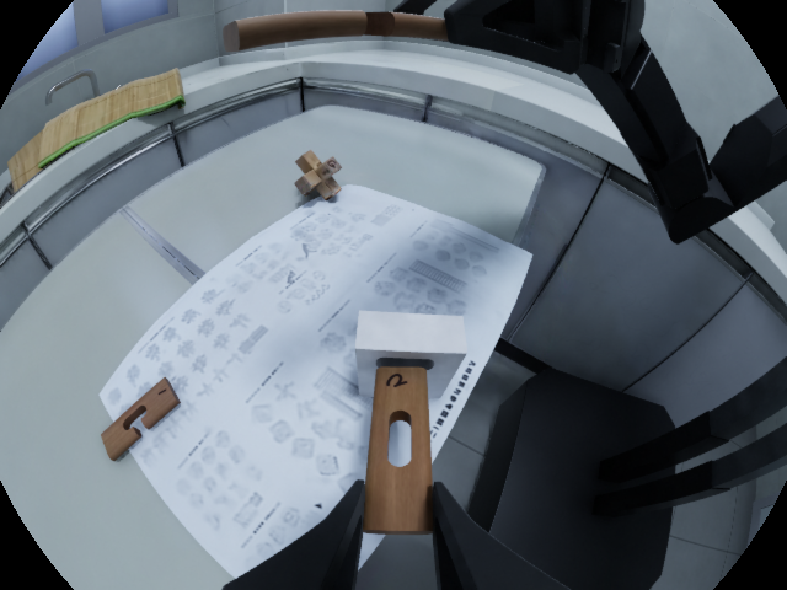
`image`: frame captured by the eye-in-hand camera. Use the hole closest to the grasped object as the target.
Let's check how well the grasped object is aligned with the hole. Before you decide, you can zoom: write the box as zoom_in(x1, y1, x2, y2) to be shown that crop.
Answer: zoom_in(320, 300, 580, 560)
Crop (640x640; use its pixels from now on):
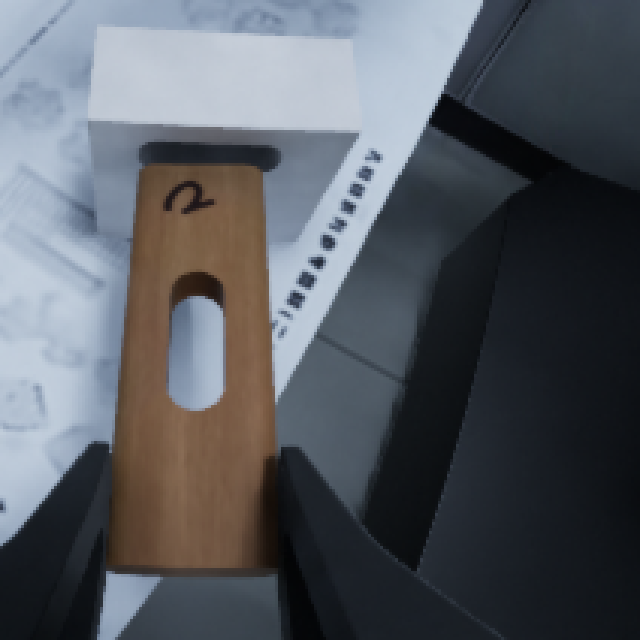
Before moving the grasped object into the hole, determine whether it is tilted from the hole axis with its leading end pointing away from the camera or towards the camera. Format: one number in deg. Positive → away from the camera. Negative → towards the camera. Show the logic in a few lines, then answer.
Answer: If it were straight, the grasped object would be seen about 65° from end-on
It's seen about 49° from end-on
Its rear end leans 65 - 49 = 16° towards the camera, so its leading end points away from the camera
=> 16
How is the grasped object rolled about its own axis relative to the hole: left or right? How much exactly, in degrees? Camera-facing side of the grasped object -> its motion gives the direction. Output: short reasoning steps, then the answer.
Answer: Across its leading end, its midline runs from (138, 177) to (262, 178)
Matched to the hole, that would run from (138, 173) to (261, 182)
So it's rolled about 5° left
=> left, 5 degrees
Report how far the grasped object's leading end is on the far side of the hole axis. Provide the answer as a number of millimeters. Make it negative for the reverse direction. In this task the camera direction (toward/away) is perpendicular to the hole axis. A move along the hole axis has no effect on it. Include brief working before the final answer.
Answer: Leading end at (200, 178), hole at (209, 158)
Gap along the axis ≈ 5.5 mm
Pushed straight in, it lands at (200, 157)
Its miss has a component of 0.5 px towards the camera
Scale that way ≈ 1.88 px/mm
Offset = 0.5 / 1.88 = 0.3 mm
=> -0.3
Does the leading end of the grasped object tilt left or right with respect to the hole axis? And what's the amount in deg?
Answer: 0 degrees
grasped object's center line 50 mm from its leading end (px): (196, 373)
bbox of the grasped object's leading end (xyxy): [138, 164, 262, 192]
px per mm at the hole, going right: 4.3
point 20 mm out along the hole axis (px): (209, 237)
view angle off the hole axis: 64 degrees
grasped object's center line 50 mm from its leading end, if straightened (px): (197, 394)
